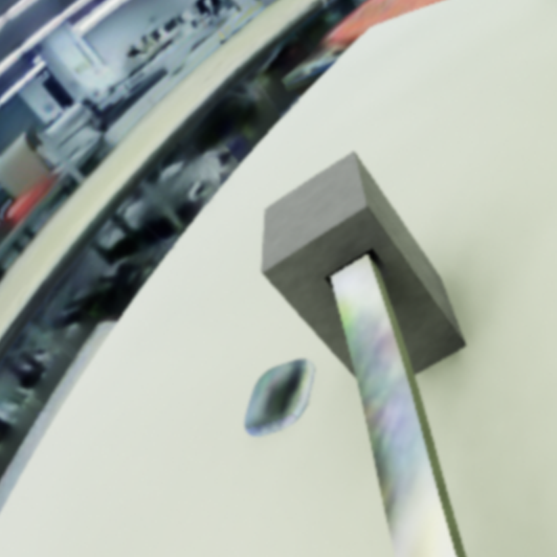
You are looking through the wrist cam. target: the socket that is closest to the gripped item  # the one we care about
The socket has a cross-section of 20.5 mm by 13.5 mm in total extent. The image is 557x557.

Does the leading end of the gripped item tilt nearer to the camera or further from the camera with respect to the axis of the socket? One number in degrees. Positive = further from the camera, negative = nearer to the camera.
-7
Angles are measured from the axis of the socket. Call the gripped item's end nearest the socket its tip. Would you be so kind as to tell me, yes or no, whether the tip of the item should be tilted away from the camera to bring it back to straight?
Yes
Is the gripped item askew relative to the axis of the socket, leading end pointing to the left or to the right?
left
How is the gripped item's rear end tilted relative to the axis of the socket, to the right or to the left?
right
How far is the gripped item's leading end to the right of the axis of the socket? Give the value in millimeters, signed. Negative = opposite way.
-0.9
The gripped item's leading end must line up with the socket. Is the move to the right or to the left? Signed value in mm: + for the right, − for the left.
0.9
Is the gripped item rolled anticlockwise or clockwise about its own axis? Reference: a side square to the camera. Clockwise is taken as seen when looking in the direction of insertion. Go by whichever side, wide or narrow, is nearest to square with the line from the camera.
anticlockwise
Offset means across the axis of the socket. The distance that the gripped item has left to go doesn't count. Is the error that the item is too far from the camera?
No
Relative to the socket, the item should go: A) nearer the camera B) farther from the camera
B
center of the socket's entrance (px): x=357, y=276
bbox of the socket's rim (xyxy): [323, 248, 391, 302]
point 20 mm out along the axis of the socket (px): x=363, y=306
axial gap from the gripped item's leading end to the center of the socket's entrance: 7.3 mm
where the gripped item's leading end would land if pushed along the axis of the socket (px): x=352, y=262
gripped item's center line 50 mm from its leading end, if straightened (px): x=370, y=361
